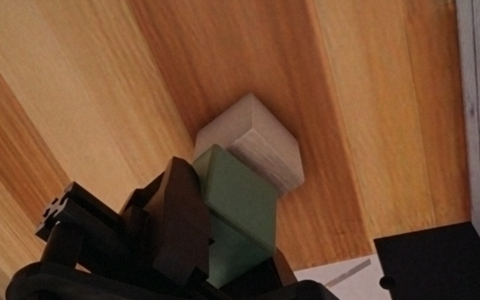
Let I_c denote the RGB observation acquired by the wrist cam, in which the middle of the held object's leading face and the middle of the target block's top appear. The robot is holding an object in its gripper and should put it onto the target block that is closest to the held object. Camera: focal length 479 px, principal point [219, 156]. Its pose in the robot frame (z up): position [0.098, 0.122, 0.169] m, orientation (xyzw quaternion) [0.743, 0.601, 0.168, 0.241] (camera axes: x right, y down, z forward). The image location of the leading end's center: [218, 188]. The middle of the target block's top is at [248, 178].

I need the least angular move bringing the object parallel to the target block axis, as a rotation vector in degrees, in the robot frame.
[-5, -3, 0]

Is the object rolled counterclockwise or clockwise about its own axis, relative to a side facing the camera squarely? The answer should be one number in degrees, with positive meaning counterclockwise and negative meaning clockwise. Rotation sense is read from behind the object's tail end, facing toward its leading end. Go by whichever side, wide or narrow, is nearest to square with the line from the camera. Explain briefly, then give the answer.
Across its leading end, its midline runs from [186, 165] to [248, 210]
Square to the camera, that would run from [177, 181] to [259, 195]
So it's rolled about 34° clockwise
=> -34

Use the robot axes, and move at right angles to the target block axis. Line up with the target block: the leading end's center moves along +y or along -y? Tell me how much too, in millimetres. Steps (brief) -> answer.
Move right ≈ 10.3 mm, along [0.22, 0.97, 0.00]
Move to the far side ≈ 1.7 mm, along [0.97, -0.22, 0.00]
y: 10.3 × 0.97 + 1.7 × -0.22 = 9.6 mm
=> +y, 9.6 mm

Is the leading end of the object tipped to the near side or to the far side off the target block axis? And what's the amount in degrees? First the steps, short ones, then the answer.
Leading end at [218, 188]
20 mm back along its center line: [211, 231]
If it were straight, that would be at [216, 228]
The difference has a component of 3.5 px to the far side
At about 2.37 px/mm, that's 3.5 / 2.37 = 1.5 mm
Its tail end leans asin(1.5 / 20) = 4° that way, so its leading end points to the near side
=> Near side, 4°

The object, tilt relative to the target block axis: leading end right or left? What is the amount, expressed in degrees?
Right, 4°

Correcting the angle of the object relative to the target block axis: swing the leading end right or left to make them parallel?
Left

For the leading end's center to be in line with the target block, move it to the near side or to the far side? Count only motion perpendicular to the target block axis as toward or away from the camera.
Far side

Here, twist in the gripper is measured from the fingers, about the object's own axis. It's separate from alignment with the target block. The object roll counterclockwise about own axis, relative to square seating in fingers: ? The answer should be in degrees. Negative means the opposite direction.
6

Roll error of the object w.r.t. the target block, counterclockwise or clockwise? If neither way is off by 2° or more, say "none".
Counterclockwise

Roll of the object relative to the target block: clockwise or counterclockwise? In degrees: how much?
Counterclockwise, 6°

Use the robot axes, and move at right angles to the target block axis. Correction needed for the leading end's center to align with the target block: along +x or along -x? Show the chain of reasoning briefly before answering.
Move right ≈ 10.3 mm, along [0.22, 0.97, 0.00]
Move to the far side ≈ 1.7 mm, along [0.97, -0.22, 0.00]
x: 10.3 × 0.22 + 1.7 × 0.97 = 3.9 mm
=> +x

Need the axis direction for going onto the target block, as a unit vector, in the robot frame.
[0.00, 0.00, -1.00]

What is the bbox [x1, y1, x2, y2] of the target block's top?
[189, 128, 306, 222]

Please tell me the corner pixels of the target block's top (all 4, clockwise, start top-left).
[189, 173], [252, 128], [306, 183], [244, 222]

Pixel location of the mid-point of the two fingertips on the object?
[207, 219]

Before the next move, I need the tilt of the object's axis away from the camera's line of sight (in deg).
43°

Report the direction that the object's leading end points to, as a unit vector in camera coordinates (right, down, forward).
[0.11, -0.62, 0.78]

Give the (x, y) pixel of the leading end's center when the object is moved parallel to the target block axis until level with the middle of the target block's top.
[219, 173]

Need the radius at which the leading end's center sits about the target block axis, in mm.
10.5 mm
